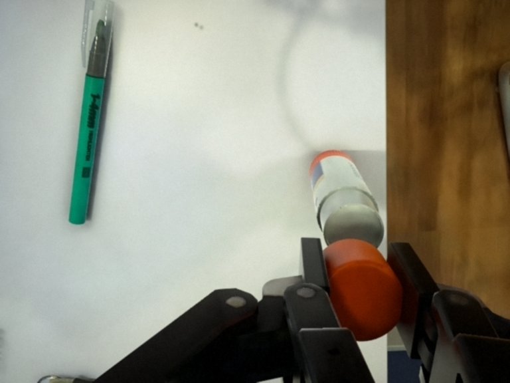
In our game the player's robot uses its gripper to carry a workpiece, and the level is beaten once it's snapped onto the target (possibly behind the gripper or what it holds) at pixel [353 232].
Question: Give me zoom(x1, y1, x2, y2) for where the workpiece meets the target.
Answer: zoom(270, 150, 470, 350)
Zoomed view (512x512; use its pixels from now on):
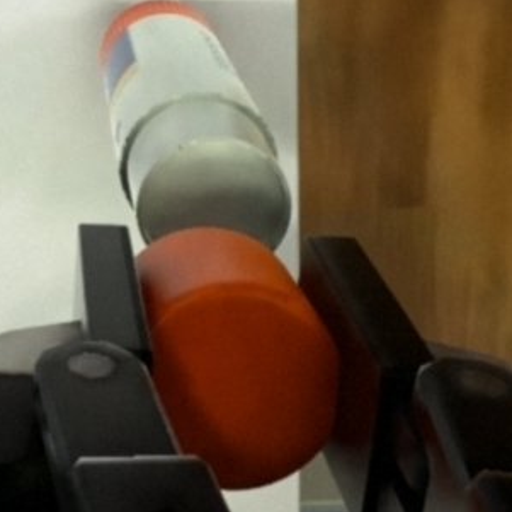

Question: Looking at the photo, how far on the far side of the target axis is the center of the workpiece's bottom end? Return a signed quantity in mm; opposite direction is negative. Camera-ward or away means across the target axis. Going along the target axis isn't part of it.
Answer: 8.0

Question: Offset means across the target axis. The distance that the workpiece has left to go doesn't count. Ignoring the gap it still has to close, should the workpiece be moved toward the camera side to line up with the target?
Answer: Yes

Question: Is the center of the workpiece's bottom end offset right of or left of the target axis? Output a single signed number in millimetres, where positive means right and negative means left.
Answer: -6.1

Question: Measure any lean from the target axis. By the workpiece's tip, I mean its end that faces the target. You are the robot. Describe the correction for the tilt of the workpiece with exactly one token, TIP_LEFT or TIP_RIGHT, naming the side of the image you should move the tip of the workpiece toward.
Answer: TIP_RIGHT

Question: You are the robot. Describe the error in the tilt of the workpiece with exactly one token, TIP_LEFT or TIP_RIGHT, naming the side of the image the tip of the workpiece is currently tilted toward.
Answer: TIP_LEFT

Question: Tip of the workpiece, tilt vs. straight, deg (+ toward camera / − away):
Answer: -6.4°

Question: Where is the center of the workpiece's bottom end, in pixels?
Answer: (204, 319)

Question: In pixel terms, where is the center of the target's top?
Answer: (213, 209)

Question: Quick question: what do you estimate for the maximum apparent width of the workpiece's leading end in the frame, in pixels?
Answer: 194

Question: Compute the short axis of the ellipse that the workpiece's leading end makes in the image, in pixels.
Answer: 182

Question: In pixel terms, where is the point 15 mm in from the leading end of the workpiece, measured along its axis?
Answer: (221, 359)

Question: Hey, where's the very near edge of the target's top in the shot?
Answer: (191, 139)

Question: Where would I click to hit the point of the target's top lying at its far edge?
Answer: (234, 277)

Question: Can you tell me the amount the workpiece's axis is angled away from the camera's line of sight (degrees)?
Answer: 21.3

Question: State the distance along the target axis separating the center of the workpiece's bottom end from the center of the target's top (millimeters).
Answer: 18.5

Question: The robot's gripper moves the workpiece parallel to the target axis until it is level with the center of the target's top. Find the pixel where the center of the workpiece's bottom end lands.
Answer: (189, 265)
